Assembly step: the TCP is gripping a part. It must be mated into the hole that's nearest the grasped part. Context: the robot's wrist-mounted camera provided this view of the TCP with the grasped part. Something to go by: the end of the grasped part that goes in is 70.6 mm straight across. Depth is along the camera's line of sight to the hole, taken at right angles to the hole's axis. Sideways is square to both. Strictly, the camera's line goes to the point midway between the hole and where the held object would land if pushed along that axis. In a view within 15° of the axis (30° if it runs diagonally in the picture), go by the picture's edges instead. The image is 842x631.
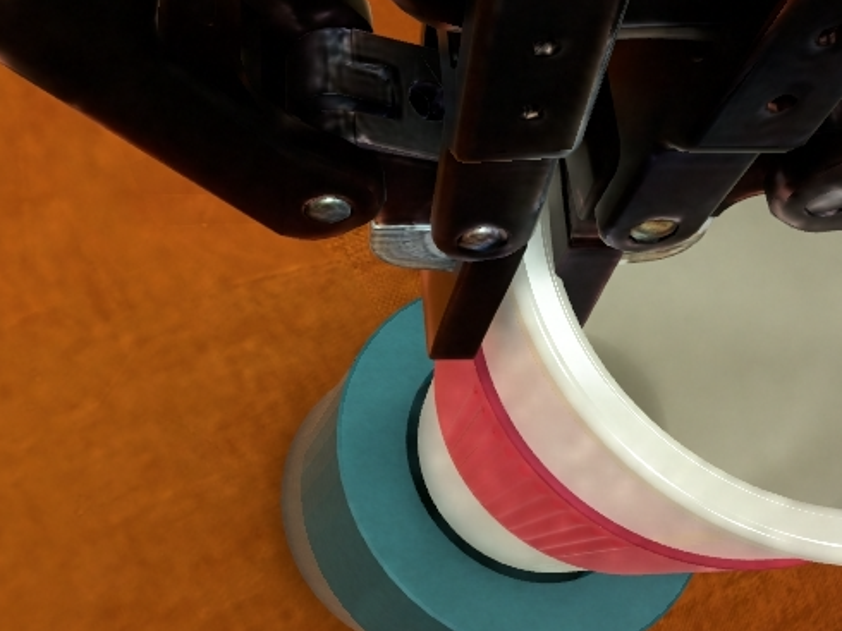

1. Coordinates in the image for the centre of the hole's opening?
[528, 455]

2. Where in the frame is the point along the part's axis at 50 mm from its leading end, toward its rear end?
[596, 403]

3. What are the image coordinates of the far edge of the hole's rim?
[610, 389]

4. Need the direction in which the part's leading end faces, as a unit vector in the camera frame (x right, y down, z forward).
[-0.03, 0.27, 0.96]

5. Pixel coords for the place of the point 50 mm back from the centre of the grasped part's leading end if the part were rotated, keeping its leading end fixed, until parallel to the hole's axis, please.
[633, 372]

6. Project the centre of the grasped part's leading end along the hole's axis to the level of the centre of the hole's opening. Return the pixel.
[529, 455]

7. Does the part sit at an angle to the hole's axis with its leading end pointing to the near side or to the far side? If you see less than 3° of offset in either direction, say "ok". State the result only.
Far side

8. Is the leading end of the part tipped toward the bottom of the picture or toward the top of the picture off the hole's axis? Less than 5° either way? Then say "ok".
ok

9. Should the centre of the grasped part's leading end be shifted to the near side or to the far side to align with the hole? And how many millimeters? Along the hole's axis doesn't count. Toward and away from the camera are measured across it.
Near side, 0.2 mm

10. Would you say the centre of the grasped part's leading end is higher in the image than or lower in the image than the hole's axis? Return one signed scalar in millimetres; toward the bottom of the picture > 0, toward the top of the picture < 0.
0.2
